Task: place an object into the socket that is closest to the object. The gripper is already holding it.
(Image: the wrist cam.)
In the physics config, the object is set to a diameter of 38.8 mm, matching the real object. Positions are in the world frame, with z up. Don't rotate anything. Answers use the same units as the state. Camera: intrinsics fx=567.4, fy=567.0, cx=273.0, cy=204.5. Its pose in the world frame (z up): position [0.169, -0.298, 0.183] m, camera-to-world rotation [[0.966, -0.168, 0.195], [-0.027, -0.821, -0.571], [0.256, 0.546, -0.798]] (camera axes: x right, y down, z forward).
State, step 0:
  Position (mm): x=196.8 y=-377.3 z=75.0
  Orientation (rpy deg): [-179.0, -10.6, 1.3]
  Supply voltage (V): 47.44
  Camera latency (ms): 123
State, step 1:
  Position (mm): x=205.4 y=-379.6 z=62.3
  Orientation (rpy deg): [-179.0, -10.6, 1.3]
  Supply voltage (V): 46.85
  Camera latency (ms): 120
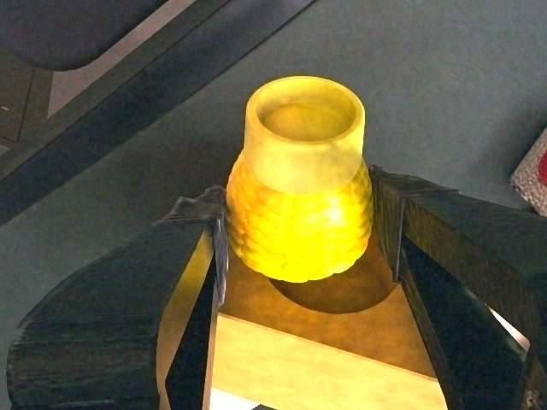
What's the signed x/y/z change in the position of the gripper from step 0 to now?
x=8.6 y=-2.3 z=-12.7

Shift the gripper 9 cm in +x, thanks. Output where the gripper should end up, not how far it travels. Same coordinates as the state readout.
x=295.4 y=-379.6 z=62.3

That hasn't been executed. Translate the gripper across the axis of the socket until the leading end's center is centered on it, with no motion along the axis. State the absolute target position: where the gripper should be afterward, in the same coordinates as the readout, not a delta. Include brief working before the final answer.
Now at x=205.4 y=-379.6 z=62.3
Move by x=10.3 y=-0.4 z=1.9
x: 205.4 + 10.3 = 215.7
y: -379.6 - 0.4 = -380.0
z: 62.3 + 1.9 = 64.2
Final answer: x=215.7 y=-380.0 z=64.2
